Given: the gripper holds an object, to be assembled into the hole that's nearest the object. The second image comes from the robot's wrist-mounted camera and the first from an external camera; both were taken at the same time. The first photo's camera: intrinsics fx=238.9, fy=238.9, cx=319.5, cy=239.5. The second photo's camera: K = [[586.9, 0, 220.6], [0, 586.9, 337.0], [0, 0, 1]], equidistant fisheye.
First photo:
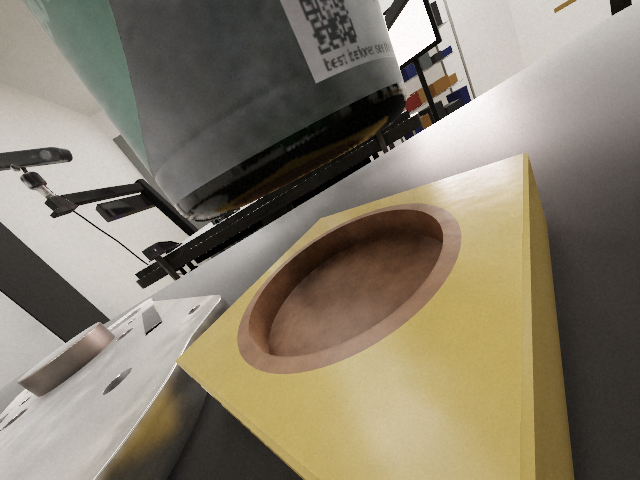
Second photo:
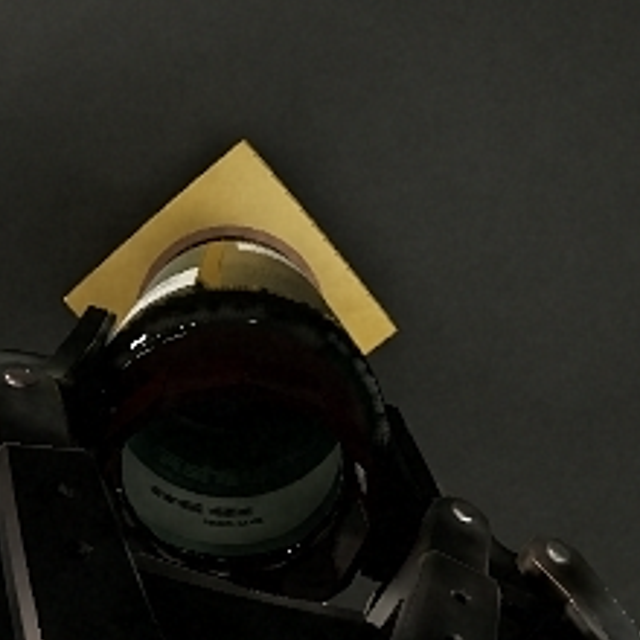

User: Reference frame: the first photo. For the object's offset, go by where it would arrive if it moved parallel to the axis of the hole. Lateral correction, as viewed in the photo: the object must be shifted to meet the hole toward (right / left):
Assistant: Left
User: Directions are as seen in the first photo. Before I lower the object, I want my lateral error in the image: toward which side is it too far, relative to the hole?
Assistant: The right.
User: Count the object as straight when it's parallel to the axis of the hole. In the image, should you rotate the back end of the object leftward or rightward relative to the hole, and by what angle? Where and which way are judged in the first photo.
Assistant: Leftward, 4°
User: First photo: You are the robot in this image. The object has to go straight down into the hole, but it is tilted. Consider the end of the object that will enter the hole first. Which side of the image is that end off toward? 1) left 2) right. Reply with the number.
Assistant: 1
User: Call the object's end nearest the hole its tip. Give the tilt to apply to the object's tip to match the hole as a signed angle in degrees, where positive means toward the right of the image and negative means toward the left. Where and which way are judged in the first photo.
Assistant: +4°
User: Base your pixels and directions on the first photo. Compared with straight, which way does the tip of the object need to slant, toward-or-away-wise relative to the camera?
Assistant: Toward the camera
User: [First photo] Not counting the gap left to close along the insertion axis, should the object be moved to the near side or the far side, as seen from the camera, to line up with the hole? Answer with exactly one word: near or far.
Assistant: far
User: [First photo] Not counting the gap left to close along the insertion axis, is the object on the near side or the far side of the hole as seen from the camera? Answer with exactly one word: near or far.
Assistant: near
